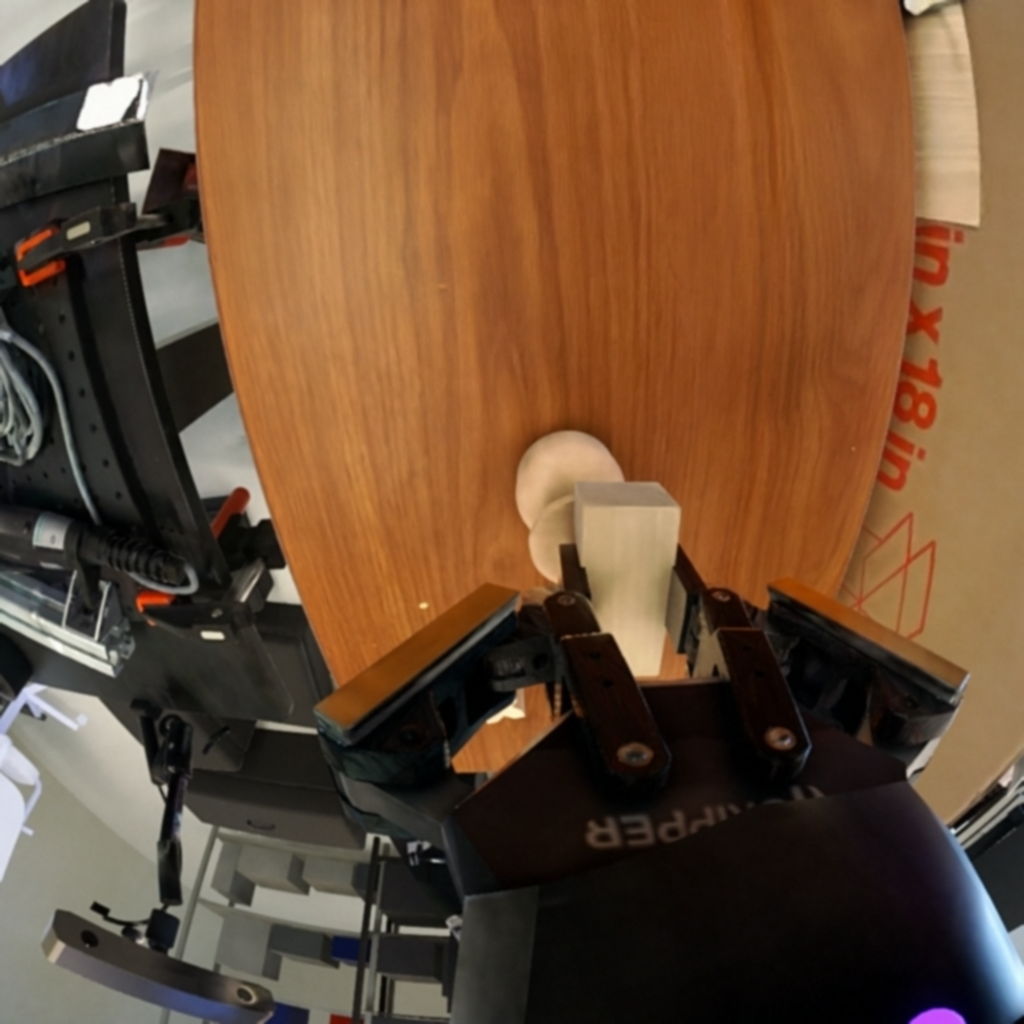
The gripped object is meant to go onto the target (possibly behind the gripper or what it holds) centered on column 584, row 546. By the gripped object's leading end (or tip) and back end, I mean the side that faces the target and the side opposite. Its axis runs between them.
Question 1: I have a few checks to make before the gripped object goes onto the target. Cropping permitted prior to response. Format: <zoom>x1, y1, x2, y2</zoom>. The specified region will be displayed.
<zoom>450, 430, 710, 690</zoom>
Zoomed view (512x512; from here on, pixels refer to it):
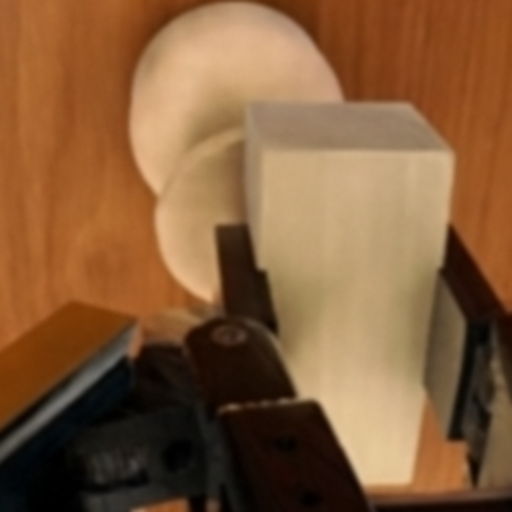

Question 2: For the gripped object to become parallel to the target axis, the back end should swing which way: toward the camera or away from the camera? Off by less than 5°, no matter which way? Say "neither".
Away

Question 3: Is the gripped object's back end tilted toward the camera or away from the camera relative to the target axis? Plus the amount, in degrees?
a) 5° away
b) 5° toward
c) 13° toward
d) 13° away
c

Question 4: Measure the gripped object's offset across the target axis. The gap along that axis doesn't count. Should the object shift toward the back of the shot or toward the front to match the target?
Toward the front

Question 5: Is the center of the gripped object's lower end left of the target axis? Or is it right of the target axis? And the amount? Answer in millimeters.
Right, 8.2 mm

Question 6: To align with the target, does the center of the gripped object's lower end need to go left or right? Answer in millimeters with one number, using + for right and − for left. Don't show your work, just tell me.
-8.2

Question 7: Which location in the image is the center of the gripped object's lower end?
[319, 260]

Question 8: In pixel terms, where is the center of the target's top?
[264, 228]

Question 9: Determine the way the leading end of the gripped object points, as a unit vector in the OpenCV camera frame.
[0.05, -0.32, 0.95]

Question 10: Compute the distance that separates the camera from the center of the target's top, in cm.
18.6 cm

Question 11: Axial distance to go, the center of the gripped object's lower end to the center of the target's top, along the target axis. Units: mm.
7.9 mm

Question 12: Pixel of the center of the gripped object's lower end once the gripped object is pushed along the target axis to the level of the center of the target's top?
[312, 235]

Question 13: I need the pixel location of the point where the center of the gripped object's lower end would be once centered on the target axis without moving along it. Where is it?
[271, 253]

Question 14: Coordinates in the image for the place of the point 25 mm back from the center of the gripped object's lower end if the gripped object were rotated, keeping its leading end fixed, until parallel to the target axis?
[347, 350]
